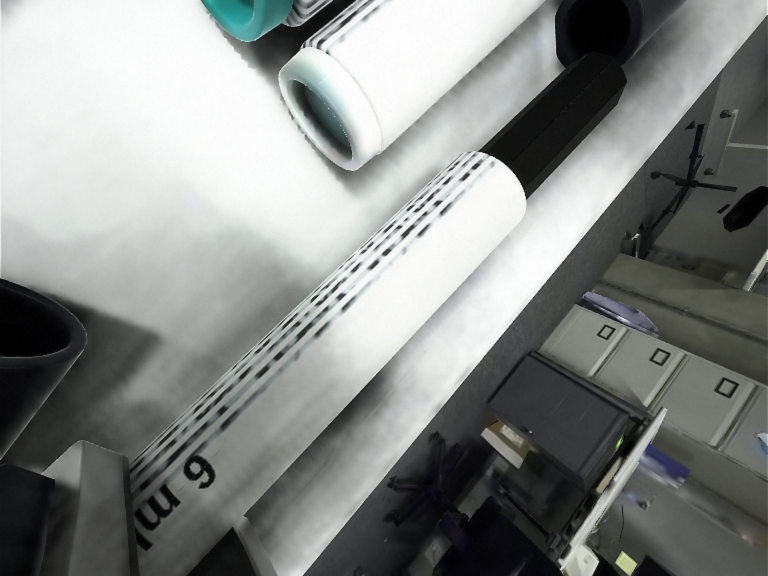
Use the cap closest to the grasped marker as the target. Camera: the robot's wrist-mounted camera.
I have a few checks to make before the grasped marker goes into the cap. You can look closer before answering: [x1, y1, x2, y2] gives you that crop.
[430, 0, 700, 270]
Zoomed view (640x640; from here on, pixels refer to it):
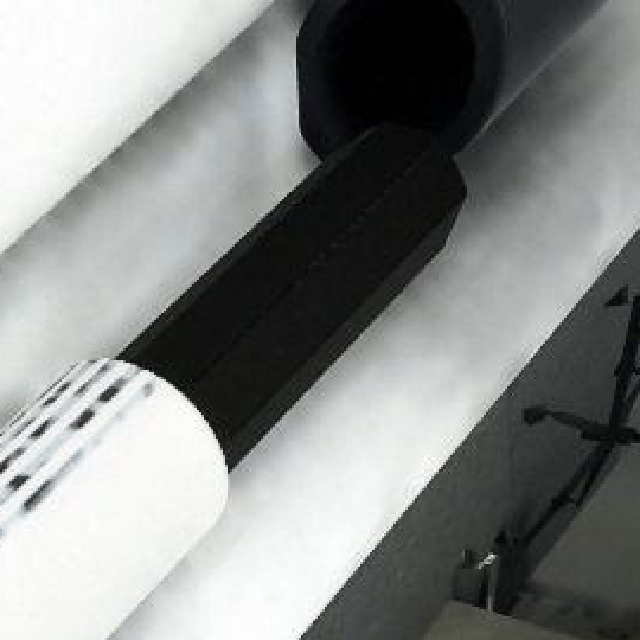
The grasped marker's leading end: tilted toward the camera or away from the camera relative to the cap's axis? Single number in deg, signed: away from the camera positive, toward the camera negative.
1
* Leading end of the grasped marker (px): [386, 200]
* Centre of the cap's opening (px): [389, 75]
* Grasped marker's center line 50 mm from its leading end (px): [44, 540]
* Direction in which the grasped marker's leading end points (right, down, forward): [0.69, -0.68, 0.23]
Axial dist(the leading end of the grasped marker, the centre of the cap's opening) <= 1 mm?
No
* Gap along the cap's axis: 8.4 mm
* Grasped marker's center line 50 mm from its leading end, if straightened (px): [33, 539]
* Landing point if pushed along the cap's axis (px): [436, 152]
